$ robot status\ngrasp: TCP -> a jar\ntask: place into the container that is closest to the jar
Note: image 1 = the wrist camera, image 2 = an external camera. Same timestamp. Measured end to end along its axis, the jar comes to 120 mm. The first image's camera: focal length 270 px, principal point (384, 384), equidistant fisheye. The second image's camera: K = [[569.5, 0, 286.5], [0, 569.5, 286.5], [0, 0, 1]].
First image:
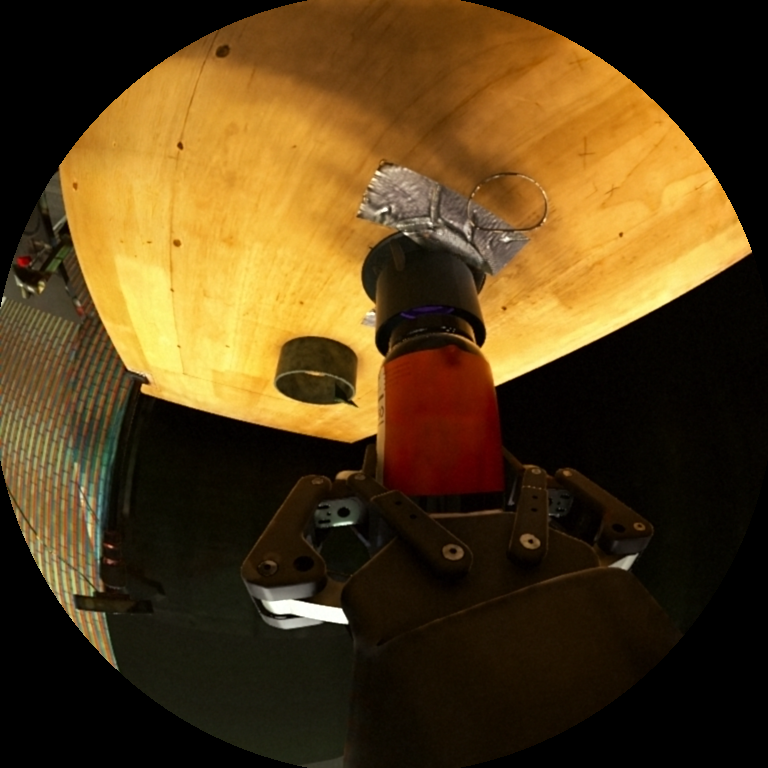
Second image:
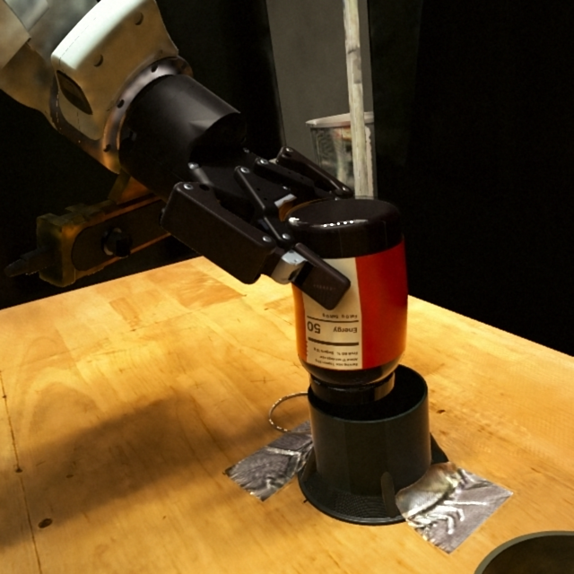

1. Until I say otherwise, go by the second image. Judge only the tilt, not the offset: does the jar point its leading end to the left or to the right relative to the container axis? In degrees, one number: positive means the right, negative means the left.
-1
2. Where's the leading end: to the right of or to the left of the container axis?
Left
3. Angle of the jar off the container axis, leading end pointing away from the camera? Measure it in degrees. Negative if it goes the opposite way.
1
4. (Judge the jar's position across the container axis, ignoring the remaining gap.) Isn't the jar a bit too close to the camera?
No
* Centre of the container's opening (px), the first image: (431, 342)
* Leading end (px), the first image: (431, 339)
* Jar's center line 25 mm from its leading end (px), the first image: (434, 372)
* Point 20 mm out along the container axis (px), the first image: (433, 367)
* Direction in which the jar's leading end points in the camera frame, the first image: [0.02, -0.91, 0.41]
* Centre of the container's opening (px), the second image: (366, 388)
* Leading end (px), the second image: (351, 382)
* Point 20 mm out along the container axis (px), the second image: (364, 361)
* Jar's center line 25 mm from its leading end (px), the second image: (349, 348)
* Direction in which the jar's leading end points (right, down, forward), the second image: [0.10, 0.93, 0.35]
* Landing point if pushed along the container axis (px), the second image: (352, 387)
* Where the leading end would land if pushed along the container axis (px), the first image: (431, 334)
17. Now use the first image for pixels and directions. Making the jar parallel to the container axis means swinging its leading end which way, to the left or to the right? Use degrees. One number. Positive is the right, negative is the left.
0
